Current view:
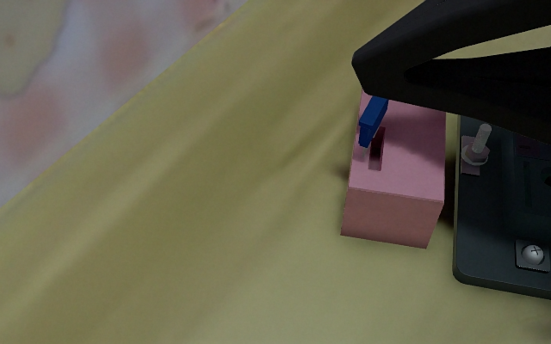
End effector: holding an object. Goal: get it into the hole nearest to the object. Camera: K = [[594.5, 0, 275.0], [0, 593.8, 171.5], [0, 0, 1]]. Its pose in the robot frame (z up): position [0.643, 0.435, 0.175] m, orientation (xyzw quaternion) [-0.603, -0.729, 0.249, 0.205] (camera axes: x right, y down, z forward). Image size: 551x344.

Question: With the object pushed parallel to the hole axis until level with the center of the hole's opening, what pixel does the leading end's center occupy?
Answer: [370, 142]
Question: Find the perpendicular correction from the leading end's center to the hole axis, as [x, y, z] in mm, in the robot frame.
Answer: [1.8, 2.3, 0.0]
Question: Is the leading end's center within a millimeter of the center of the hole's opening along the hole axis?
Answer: yes
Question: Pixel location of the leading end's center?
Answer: [370, 142]
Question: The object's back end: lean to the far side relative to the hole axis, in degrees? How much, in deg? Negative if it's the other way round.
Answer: 0
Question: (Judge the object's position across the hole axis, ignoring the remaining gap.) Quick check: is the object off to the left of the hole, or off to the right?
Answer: It's off to the left.
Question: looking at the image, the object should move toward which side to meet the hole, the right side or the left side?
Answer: the right side
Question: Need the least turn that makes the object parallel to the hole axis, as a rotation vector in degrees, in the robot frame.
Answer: [-1, 0, 0]
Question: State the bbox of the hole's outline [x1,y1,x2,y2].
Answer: [367, 125, 385, 171]
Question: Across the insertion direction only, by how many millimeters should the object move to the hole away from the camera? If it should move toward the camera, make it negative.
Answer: -2 mm
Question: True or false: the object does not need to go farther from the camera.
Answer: True
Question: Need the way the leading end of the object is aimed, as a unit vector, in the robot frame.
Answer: [0.00, 0.02, -1.00]
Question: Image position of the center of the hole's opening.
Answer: [377, 147]
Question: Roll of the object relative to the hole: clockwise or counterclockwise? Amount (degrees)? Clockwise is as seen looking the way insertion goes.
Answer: clockwise, 15 degrees
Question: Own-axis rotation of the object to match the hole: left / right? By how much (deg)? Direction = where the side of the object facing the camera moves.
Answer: right, 15 degrees
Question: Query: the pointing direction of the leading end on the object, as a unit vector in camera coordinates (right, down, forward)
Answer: [0.02, 0.61, 0.79]
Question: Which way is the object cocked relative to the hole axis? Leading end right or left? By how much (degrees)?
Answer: right, 1 degree
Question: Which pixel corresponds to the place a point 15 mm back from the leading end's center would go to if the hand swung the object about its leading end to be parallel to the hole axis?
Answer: [376, 110]
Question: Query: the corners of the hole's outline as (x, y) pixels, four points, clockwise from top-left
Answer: [373, 125], [385, 127], [381, 171], [367, 169]
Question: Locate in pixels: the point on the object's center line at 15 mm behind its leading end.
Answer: [375, 109]
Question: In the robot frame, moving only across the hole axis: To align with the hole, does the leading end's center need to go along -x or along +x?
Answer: +x
